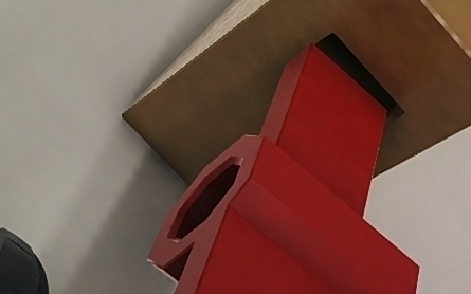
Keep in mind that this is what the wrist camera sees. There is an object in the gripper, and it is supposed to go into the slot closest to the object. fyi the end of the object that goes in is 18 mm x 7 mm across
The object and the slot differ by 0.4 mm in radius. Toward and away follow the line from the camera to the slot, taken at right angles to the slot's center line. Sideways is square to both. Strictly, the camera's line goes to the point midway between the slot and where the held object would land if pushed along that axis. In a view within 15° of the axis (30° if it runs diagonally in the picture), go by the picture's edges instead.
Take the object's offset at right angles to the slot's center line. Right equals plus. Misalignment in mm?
-1.9 mm
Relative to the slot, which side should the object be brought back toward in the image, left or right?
Right
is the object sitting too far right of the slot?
no
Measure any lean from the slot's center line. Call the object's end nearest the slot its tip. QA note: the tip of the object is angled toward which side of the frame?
Left
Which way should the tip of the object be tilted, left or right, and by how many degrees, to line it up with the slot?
Right, 12 degrees
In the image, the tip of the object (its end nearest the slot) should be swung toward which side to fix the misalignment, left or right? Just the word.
right
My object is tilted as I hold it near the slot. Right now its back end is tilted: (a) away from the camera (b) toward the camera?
b
